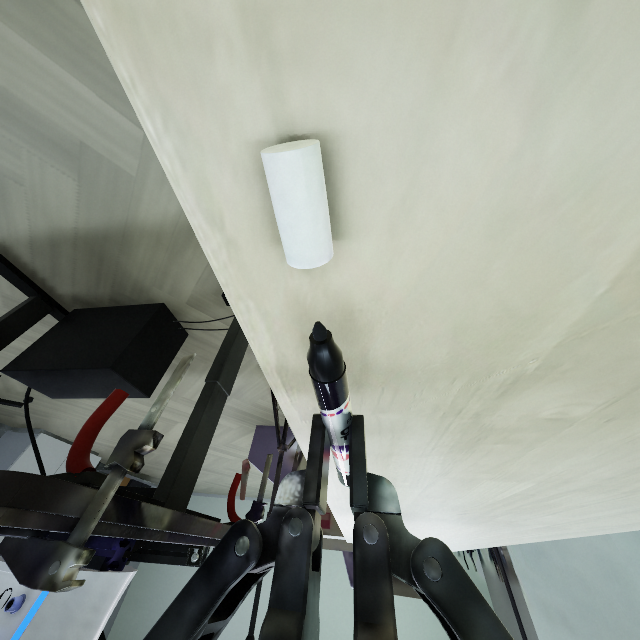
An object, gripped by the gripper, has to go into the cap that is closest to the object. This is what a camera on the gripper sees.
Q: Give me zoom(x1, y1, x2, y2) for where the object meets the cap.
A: zoom(170, 200, 360, 390)
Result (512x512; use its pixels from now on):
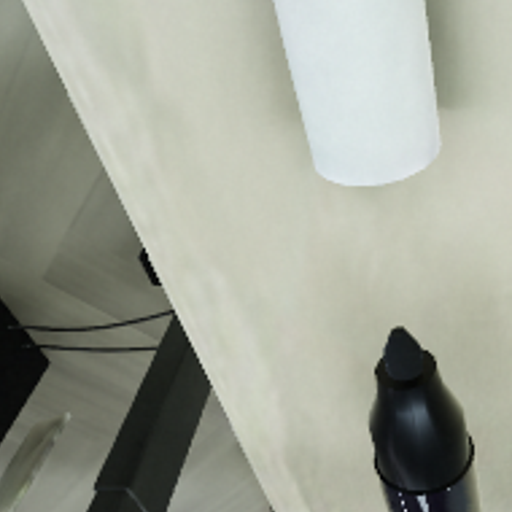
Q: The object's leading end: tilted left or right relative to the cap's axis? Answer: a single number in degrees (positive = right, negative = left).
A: 0
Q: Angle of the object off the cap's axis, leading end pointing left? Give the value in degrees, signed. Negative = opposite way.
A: 0
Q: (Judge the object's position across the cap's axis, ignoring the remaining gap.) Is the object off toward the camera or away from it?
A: toward
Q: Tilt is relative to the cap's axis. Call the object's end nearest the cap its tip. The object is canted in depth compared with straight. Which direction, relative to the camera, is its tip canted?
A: Away from the camera
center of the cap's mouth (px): (377, 150)
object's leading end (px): (397, 329)
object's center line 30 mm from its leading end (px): (429, 480)
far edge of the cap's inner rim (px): (371, 123)
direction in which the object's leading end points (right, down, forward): [-0.15, -0.77, -0.62]
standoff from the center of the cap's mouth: 18.4 mm
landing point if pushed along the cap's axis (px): (371, 200)
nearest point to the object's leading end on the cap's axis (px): (399, 276)
